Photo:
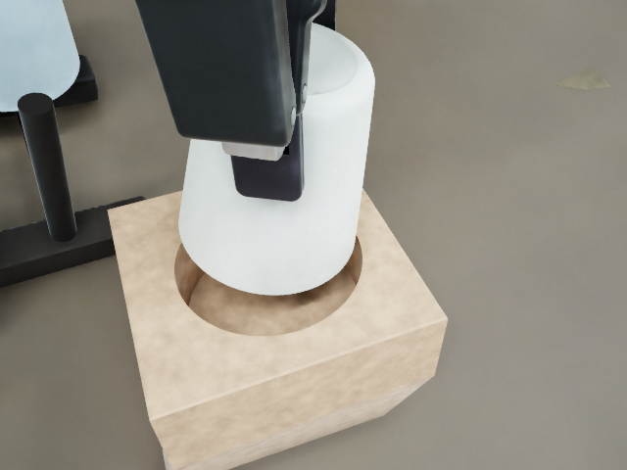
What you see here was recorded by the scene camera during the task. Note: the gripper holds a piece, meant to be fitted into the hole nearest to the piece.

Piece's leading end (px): (268, 224)
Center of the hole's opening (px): (268, 257)
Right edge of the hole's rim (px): (360, 246)
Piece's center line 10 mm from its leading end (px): (271, 208)
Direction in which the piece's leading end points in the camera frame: [-0.15, 0.66, 0.73]
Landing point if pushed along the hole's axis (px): (270, 235)
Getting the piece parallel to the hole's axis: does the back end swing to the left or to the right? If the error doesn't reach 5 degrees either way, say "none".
Left
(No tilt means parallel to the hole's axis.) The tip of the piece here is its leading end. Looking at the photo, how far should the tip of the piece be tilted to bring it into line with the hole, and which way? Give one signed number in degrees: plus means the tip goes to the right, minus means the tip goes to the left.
9.8°
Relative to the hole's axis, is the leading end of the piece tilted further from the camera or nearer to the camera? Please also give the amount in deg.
2.6 degrees further
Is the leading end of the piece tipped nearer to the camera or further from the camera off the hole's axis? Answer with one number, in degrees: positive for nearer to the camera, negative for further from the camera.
-2.6
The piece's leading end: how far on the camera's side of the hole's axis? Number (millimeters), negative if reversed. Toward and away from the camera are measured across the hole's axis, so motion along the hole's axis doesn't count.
-12.8
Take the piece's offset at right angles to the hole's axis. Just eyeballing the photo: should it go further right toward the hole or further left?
It should go further left.
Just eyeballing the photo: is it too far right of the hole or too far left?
It's too far right.
